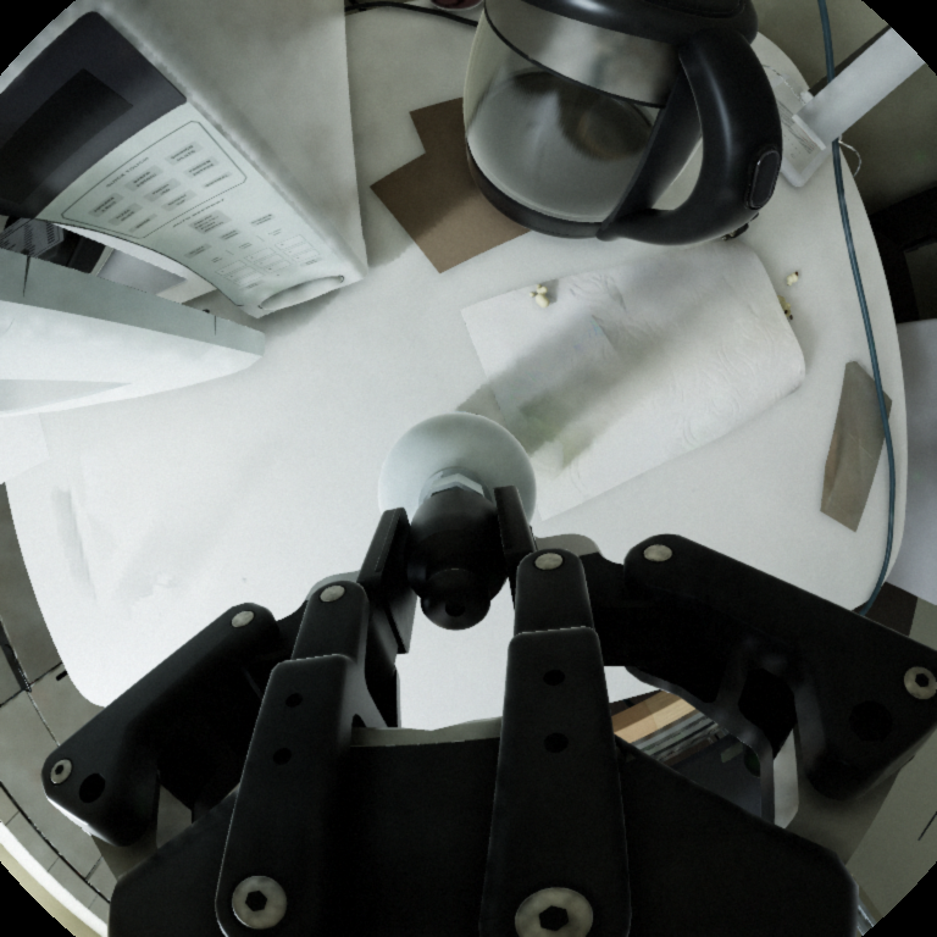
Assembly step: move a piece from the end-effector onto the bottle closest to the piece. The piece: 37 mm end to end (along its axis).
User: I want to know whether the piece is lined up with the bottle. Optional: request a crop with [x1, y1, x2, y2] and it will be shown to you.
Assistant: [370, 460, 560, 650]
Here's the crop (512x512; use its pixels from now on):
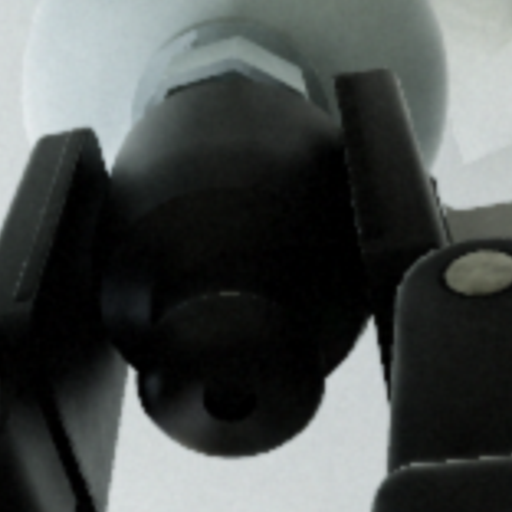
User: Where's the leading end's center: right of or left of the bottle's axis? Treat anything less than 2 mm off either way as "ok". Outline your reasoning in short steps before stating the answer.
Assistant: Leading end at (236, 192), bottle at (225, 154)
Gap along the axis ≈ 5.8 mm
Pushed straight on, it lands at (238, 178)
Its miss has a component of 12.9 px right
Scale that way ≈ 8.8 px/mm
Offset = 12.9 / 8.8 = 1.5 mm
Answer: ok
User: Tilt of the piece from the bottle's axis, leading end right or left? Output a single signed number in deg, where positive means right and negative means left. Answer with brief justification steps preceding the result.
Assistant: Leading end at (236, 192)
30 mm back along its center line: (231, 353)
If it were straight, that would be at (227, 292)
The difference has a component of 3.4 px right
At about 11.85 px/mm, that's 3.4 / 11.85 = 0.3 mm
Its tail end leans asin(0.3 / 30) = 1° that way, so its leading end points left
Answer: -1
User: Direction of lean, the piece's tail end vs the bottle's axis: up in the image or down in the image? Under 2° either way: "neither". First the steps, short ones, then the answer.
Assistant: Leading end at (236, 192)
30 mm back along its center line: (231, 353)
If it were straight, that would be at (227, 292)
The difference has a component of 64.1 px down in the image
At about 10.81 px/mm, that's 64.1 / 10.81 = 5.9 mm
Its tail end leans asin(5.9 / 30) = 11° that way, so its leading end points up in the image
Answer: down
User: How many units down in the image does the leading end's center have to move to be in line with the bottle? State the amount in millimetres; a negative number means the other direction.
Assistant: -2.8
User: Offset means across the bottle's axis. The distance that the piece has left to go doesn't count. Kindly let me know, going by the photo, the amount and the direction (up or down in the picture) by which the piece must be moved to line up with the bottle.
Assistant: Up, 2.8 mm
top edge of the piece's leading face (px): (235, 75)
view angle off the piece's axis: 28°
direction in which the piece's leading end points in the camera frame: [-0.01, -0.32, 0.95]
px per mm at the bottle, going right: 8.8
